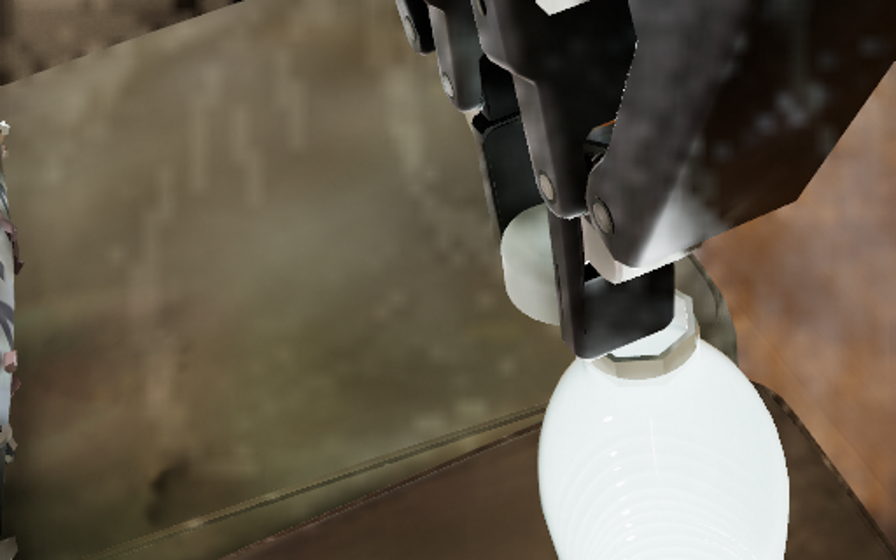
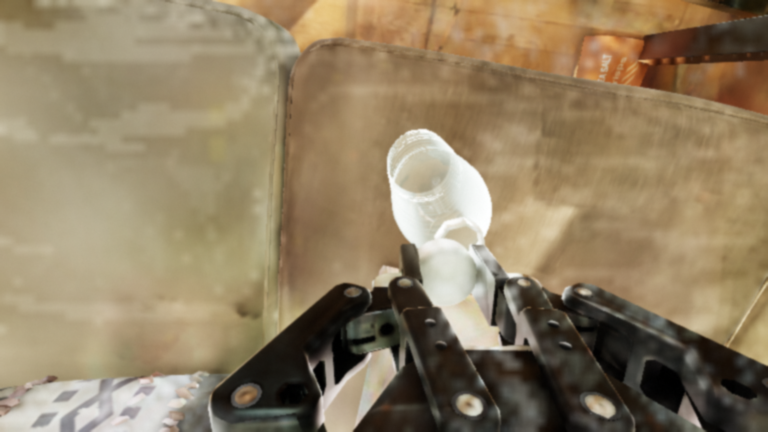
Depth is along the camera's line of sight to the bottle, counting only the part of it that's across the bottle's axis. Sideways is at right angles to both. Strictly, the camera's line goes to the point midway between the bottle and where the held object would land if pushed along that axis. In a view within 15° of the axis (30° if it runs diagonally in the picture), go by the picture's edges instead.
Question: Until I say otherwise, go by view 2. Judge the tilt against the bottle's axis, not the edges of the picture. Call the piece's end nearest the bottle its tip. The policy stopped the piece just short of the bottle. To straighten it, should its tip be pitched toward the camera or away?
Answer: Its tip should be pitched toward the camera.
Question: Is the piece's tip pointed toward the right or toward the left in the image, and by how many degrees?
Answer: Toward the left, 3°
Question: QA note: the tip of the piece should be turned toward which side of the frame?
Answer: Right
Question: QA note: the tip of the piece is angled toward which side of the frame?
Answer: Left
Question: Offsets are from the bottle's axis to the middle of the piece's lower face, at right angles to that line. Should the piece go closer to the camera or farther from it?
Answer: Closer
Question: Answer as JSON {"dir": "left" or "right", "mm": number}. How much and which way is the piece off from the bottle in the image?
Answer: {"dir": "left", "mm": 13.0}
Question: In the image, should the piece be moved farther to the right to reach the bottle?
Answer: Yes
